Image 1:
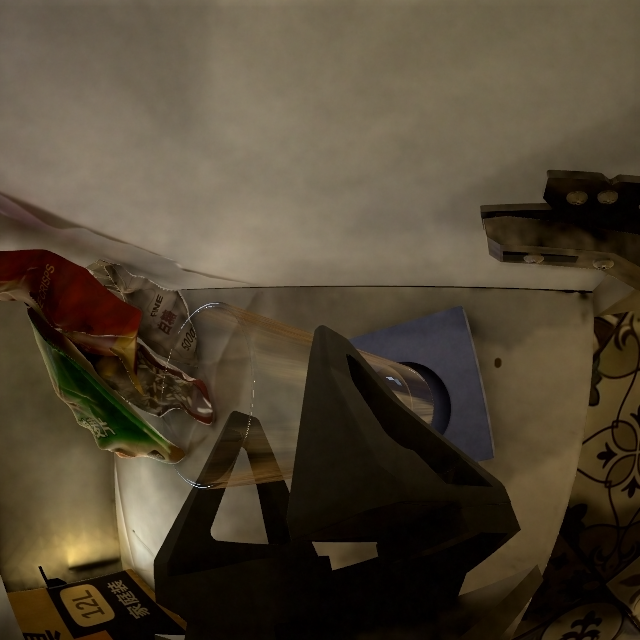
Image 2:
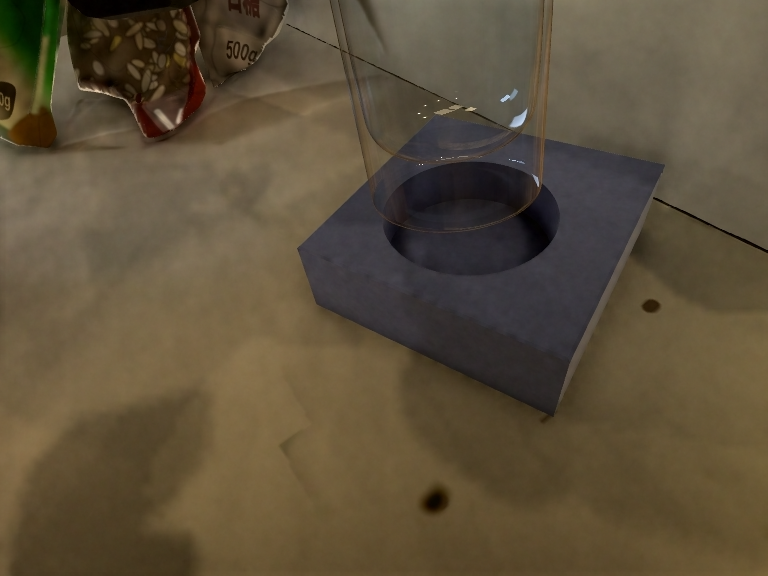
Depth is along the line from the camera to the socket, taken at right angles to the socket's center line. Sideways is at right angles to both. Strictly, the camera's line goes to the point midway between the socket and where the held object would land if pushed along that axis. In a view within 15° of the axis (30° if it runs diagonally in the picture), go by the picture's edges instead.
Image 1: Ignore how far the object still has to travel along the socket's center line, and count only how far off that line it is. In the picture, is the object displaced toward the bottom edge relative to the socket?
No
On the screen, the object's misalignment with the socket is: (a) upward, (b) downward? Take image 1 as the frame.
(a) upward
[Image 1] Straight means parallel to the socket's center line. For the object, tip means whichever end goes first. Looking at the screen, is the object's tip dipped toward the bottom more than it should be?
Yes
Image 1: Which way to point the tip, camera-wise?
Away from the camera.
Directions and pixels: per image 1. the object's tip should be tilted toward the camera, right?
no
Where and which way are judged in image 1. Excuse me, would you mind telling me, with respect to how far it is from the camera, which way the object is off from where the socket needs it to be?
Too far from the camera
